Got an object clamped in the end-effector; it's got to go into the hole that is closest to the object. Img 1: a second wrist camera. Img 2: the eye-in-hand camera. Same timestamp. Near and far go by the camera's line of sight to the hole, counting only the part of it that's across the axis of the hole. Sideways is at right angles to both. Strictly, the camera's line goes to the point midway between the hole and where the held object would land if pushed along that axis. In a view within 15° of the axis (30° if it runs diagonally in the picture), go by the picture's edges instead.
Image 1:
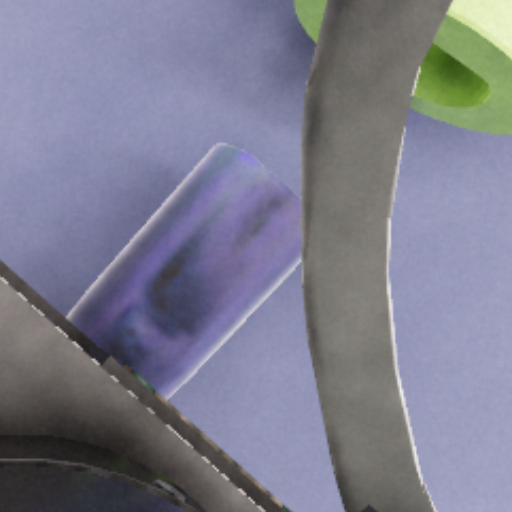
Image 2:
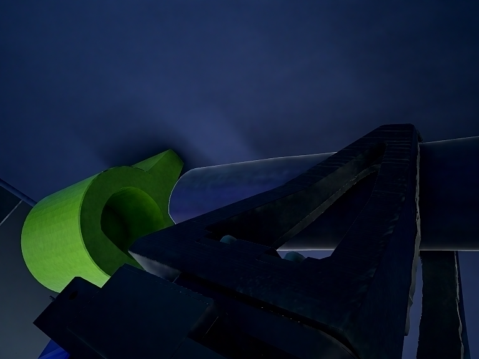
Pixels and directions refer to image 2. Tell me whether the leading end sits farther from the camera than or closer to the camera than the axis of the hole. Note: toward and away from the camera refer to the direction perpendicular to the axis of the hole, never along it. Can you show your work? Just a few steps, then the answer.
Image 2: leading end at (197, 208), hole at (134, 223)
Image 1: leading end at (270, 188), hole at (406, 61)
Let g be the gap along the axis, d the offset away from image 2's camera, and s the offset downward in image 2
s ≈ 1.3 mm
In image 2 it looks 27.1 mm out along the axis: 0.59 g + 0.81 d = 27.1
In image 1 it looks 34.3 mm out along the axis: 0.95 g + 0.2 d - 0.23 s = 34.3
Solving: g = 34.7 mm, d = 8.2 mm
So: farther
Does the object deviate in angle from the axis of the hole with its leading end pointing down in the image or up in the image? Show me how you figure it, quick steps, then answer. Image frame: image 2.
Leading end at (197, 208)
50 mm back along its center line: (294, 203)
If it were straight, that would be at (290, 181)
The difference has a component of 22.0 px down in the image
At about 2.79 px/mm, that's 22.0 / 2.79 = 7.9 mm
Its back end leans asin(7.9 / 50) = 9° that way, so its leading end points up in the image
So: up
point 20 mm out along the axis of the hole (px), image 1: (341, 146)
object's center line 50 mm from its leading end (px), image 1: (127, 344)
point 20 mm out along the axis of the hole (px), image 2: (160, 215)
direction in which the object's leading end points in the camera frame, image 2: [-0.75, 0.07, 0.65]
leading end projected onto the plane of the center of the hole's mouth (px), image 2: (149, 222)
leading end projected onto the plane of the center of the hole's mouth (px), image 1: (371, 51)
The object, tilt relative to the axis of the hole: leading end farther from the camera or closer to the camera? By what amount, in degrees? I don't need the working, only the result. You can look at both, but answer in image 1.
farther, 7°
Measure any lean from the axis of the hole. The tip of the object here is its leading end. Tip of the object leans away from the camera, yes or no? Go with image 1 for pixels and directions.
Yes
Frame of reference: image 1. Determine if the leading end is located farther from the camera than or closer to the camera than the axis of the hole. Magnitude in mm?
farther, 4.6 mm
